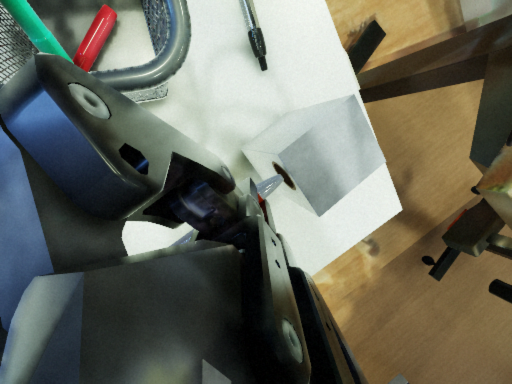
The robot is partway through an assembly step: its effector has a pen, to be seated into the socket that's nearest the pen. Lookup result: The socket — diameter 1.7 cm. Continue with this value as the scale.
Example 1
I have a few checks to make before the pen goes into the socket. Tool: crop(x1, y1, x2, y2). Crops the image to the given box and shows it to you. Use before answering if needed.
crop(220, 140, 320, 240)
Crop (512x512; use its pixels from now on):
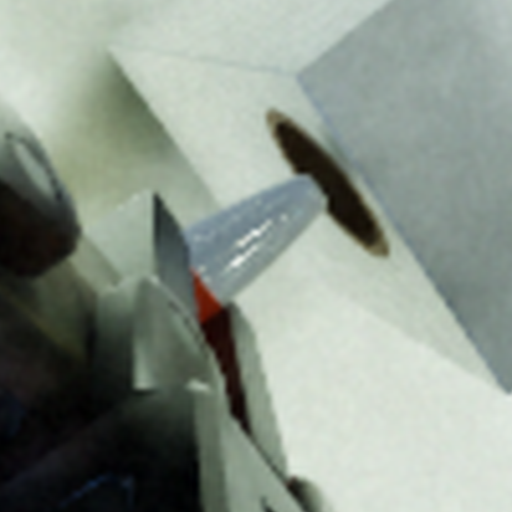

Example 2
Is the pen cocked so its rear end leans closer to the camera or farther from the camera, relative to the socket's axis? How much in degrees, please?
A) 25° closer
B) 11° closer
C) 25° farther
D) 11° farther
D

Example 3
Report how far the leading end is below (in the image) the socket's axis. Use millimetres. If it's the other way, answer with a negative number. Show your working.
Leading end at [318, 187], socket at [326, 184]
Gap along the axis ≈ 0.9 mm
Pushed straight in, it lands at [324, 182]
Its miss has a component of 2.4 px up in the image
Scale that way ≈ 9.21 px/mm
Offset = 2.4 / 9.21 = 0.3 mm
Final answer: -0.3

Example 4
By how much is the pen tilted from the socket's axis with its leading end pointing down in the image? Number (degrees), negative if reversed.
+4

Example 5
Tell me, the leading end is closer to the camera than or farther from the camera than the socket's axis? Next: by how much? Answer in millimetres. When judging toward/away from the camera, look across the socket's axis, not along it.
Can't tell exactly from this view: somewhere between 5.0 mm closer and 6.0 mm farther. I'd look again from closer, or from another side.

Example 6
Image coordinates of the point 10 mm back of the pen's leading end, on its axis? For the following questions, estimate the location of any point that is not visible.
[243, 240]

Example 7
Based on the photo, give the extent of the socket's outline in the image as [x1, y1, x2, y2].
[276, 122, 378, 245]

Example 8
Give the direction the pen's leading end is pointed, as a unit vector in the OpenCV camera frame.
[0.81, -0.57, -0.11]

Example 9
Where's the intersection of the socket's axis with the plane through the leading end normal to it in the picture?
[319, 189]
